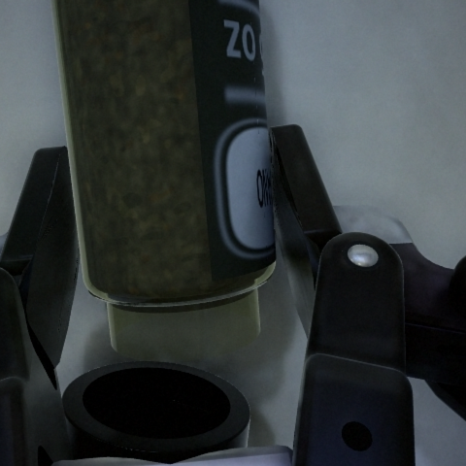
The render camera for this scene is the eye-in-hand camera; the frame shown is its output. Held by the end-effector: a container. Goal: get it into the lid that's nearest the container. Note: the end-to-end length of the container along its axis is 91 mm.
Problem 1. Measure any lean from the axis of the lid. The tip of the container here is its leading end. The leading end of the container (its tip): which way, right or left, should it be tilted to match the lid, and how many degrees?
Left, 11°

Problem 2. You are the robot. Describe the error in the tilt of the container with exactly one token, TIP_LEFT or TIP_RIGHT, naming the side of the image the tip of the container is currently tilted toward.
TIP_RIGHT

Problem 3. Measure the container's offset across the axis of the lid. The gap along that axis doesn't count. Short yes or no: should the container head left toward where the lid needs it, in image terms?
Yes

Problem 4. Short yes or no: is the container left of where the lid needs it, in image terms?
No
